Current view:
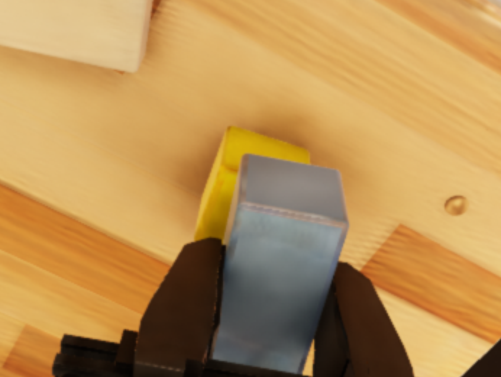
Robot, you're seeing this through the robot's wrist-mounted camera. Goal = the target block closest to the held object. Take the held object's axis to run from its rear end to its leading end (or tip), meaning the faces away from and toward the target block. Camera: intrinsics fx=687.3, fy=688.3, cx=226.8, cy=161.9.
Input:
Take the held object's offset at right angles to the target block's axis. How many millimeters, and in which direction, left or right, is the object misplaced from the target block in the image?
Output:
6.5 mm, right

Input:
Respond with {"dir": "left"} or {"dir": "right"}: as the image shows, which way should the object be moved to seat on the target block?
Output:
{"dir": "left"}

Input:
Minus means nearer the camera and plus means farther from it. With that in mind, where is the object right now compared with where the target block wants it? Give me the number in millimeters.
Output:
+5.6 mm

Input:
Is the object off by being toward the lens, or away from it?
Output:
Away from the lens, 5.6 mm.

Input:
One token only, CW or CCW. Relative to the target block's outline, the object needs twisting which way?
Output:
CW
